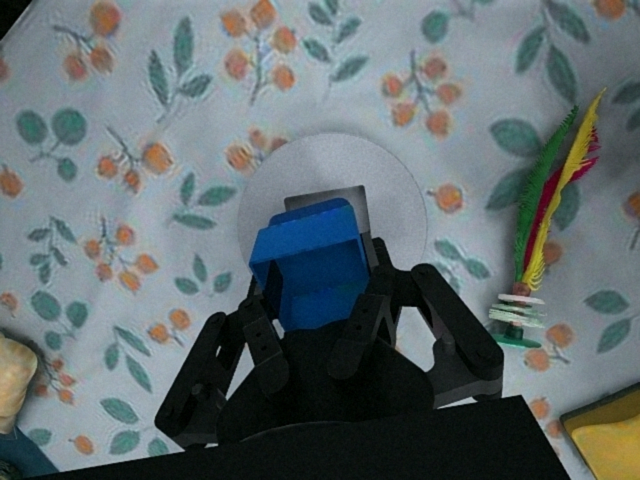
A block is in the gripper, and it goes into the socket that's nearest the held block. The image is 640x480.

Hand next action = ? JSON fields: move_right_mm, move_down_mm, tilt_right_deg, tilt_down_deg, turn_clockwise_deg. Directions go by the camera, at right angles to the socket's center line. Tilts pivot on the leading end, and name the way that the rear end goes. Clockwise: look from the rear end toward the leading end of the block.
{"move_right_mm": 7.3, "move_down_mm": -4.8, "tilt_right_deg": -6, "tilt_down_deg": -22, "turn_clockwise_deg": 6}

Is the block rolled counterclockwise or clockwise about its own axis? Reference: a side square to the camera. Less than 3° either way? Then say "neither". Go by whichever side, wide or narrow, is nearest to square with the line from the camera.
counterclockwise
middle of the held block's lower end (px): [318, 241]
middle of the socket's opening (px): [329, 231]
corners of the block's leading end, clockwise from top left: [265, 217], [347, 194], [366, 262], [293, 280]
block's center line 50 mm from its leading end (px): [319, 287]
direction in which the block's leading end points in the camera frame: [-0.02, -0.53, 0.85]

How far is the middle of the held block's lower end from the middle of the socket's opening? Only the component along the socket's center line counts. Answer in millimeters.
Hard to tell when looking along the axis: about 5 to 29 mm. A side view would settle it.
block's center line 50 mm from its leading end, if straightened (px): [309, 258]
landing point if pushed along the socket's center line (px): [320, 237]
